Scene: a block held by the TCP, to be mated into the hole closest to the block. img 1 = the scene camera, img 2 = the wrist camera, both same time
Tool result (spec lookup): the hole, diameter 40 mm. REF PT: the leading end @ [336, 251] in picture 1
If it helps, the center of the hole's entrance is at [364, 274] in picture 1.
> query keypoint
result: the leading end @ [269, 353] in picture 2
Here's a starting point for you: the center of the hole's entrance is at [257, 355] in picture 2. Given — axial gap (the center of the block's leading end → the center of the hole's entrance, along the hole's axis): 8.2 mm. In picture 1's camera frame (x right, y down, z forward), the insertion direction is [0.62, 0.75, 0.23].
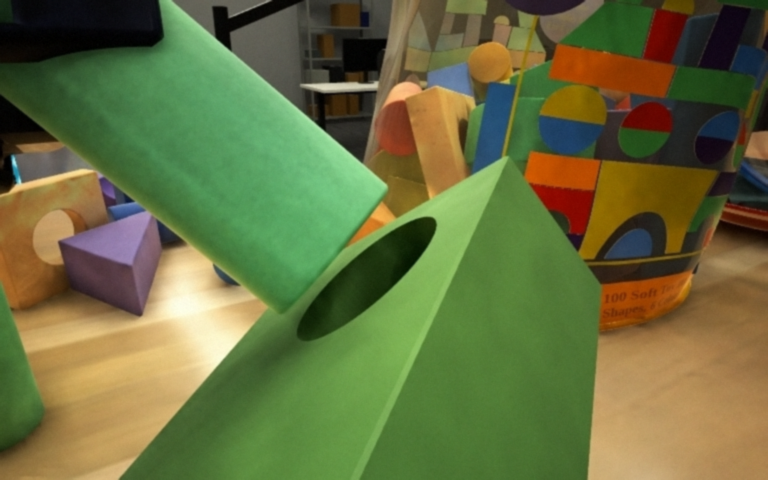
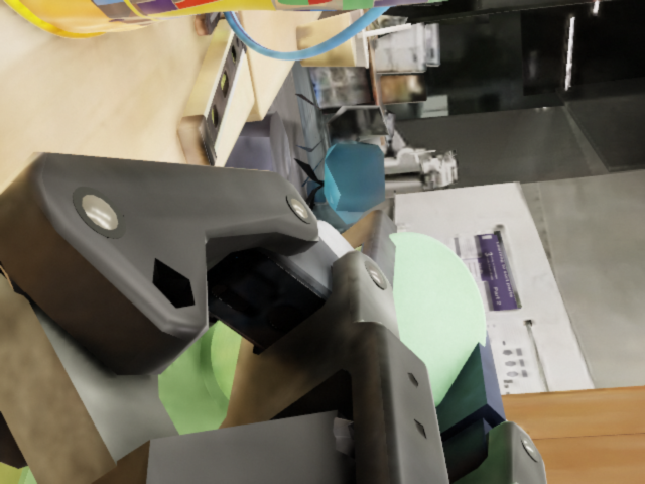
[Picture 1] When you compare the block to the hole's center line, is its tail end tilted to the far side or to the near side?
Far side

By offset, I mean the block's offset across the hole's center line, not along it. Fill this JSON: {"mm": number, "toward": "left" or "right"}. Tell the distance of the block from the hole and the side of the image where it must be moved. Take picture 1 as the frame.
{"mm": 1.4, "toward": "right"}

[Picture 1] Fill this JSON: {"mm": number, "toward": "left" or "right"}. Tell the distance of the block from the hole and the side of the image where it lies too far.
{"mm": 1.4, "toward": "left"}
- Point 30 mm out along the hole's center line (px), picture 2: [323, 349]

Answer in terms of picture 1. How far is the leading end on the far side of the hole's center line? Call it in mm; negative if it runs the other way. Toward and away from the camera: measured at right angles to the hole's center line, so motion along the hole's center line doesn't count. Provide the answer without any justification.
1.0
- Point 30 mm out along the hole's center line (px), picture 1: [274, 170]
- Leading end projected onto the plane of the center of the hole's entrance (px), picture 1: [359, 277]
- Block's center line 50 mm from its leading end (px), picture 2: [363, 332]
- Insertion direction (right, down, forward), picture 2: [-0.66, 0.17, 0.73]

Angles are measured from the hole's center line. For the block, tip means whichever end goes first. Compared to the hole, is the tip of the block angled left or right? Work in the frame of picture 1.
Right.

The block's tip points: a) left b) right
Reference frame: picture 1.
b
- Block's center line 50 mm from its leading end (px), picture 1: [155, 98]
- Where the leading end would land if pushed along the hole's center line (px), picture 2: [252, 355]

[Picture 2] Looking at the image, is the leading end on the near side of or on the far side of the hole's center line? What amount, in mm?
Near side, 1.7 mm
